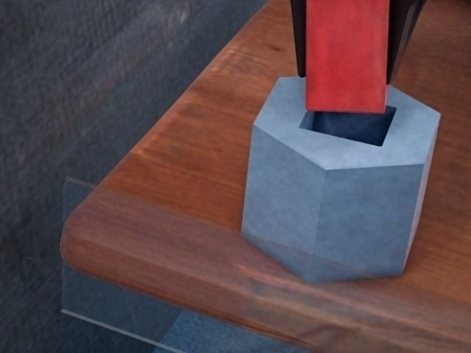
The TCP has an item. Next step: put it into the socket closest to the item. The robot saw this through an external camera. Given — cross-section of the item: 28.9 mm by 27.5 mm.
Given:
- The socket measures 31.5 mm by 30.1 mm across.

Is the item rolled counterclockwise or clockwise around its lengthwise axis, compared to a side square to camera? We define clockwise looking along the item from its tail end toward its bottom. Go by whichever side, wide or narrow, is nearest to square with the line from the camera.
Clockwise
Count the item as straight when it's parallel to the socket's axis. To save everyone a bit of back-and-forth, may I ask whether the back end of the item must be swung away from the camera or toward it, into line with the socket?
Toward
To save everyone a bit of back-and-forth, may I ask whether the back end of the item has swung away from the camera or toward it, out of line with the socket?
Away
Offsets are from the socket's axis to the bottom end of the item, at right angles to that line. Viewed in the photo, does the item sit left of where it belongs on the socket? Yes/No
Yes
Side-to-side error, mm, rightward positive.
-1.5 mm
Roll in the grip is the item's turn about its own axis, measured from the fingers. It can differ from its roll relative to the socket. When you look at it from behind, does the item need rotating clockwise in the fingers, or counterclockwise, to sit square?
clockwise
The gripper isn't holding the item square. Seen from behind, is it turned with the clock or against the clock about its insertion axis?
It's turned against the clock.
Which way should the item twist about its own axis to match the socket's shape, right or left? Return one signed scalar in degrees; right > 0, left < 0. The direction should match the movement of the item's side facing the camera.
-8
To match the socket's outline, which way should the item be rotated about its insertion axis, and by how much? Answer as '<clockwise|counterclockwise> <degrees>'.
clockwise 8
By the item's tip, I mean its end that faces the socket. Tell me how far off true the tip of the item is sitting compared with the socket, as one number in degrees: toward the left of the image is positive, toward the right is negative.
-7°
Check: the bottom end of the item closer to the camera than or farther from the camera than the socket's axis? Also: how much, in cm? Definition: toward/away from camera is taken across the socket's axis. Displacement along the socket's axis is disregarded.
Farther, 0.15 cm
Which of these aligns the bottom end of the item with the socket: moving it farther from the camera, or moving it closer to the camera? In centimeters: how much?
Closer, 0.15 cm
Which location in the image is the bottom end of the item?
[347, 99]
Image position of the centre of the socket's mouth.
[348, 117]
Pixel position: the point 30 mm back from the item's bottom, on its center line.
[349, 22]
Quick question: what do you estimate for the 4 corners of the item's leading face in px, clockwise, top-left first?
[312, 84], [388, 87], [384, 114], [305, 111]
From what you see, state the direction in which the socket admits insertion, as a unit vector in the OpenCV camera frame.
[-0.09, 0.82, 0.56]
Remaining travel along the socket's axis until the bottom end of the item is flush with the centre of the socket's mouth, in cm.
0.69 cm
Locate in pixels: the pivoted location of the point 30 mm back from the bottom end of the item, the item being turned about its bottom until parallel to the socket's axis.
[358, 28]
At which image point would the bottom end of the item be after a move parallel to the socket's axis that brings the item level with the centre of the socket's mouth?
[345, 114]
